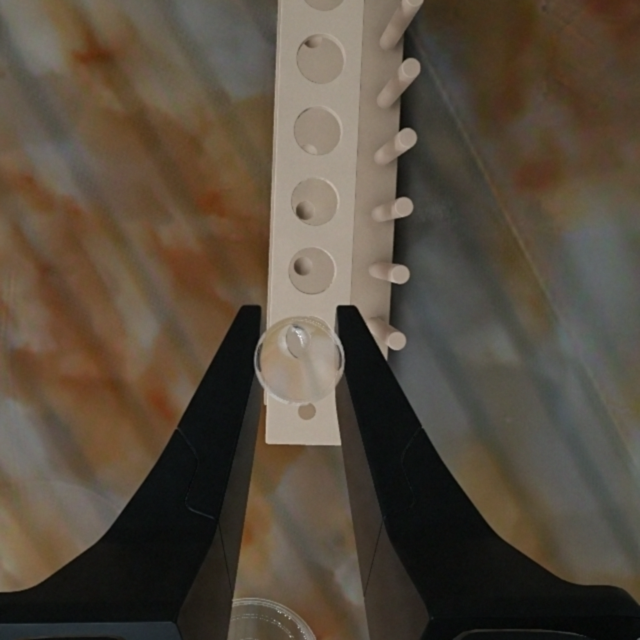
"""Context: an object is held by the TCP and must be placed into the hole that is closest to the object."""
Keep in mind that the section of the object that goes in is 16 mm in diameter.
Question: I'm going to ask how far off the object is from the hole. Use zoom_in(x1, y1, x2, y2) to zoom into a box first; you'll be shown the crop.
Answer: zoom_in(230, 280, 350, 400)
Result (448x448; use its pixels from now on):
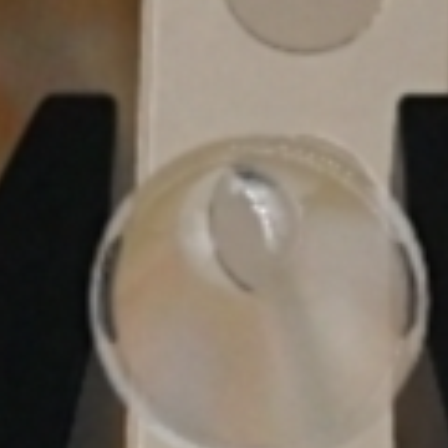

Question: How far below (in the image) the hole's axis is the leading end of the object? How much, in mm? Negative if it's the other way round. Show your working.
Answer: Leading end at (240, 226), hole at (297, 220)
Gap along the axis ≈ 2.8 mm
Pushed straight in, it lands at (239, 223)
Its miss has a component of 2.0 px toward the bottom of the picture
Scale that way ≈ 8.8 px/mm
Offset = 2.0 / 8.8 = 0.2 mm
So: +0.2

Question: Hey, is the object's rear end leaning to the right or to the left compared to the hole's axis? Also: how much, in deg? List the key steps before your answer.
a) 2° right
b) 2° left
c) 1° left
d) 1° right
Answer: Leading end at (240, 226)
50 mm back along its center line: (243, 237)
If it were straight, that would be at (262, 293)
The difference has a component of 18.5 px to the left
At about 10.66 px/mm, that's 18.5 / 10.66 = 1.7 mm
Its rear end leans asin(1.7 / 50) = 2° that way, so its leading end points to the right
So: b

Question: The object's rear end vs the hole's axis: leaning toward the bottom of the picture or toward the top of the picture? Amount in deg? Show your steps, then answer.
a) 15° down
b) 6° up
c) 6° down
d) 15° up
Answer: Leading end at (240, 226)
50 mm back along its center line: (243, 237)
If it were straight, that would be at (262, 293)
The difference has a component of 55.4 px toward the top of the picture
At about 10.58 px/mm, that's 55.4 / 10.58 = 5.2 mm
Its rear end leans asin(5.2 / 50) = 6° that way, so its leading end points toward the bottom of the picture
So: b

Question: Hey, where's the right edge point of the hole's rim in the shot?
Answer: (384, 220)

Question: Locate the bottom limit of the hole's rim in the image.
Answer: (297, 307)

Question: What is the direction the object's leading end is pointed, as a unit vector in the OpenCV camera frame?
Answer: [-0.04, 0.01, 1.00]

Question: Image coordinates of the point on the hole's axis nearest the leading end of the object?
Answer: (299, 224)

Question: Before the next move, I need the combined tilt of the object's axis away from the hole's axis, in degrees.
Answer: 6°
